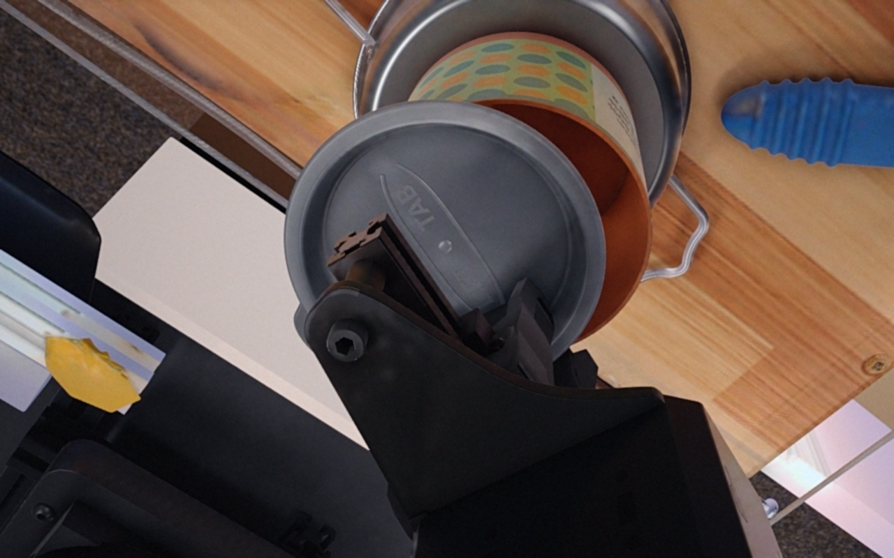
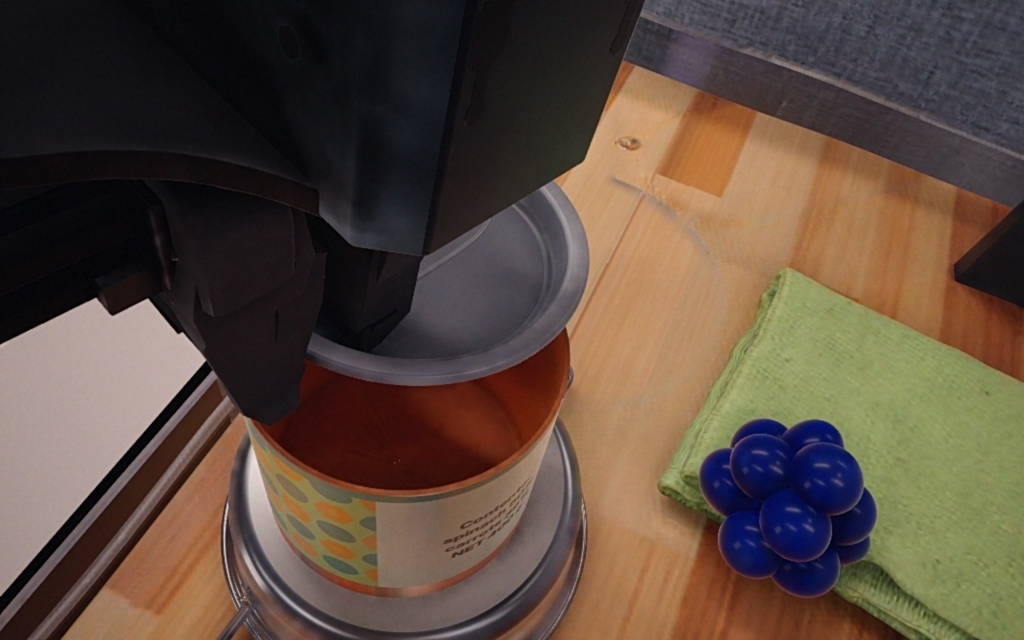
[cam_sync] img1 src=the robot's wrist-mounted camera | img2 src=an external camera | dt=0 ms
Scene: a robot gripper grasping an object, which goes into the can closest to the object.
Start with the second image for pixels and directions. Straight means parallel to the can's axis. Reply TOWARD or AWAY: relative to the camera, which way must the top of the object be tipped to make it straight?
TOWARD
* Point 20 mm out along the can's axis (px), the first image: [501, 283]

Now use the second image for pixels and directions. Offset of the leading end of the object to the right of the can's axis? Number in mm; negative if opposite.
1
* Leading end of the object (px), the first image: [445, 245]

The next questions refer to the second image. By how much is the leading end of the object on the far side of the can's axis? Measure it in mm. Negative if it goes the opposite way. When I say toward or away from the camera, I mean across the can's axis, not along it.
12

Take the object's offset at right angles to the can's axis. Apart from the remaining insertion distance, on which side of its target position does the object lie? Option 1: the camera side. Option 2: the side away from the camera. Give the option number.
2
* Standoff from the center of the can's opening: 10 mm
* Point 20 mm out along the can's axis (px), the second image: [408, 272]
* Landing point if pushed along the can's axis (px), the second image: [410, 288]
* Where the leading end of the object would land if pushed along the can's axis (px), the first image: [449, 225]
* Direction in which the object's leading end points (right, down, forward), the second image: [-0.15, 0.63, 0.76]
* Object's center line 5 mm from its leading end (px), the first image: [442, 256]
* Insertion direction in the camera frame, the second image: [-0.13, 0.59, 0.80]
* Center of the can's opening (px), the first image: [504, 238]
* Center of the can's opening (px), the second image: [406, 339]

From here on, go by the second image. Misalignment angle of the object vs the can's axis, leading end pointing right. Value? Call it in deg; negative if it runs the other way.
-2
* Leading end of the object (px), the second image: [412, 256]

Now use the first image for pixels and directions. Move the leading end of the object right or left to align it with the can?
Right

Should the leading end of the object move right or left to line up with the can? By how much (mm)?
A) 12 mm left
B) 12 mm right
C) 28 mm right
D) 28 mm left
B
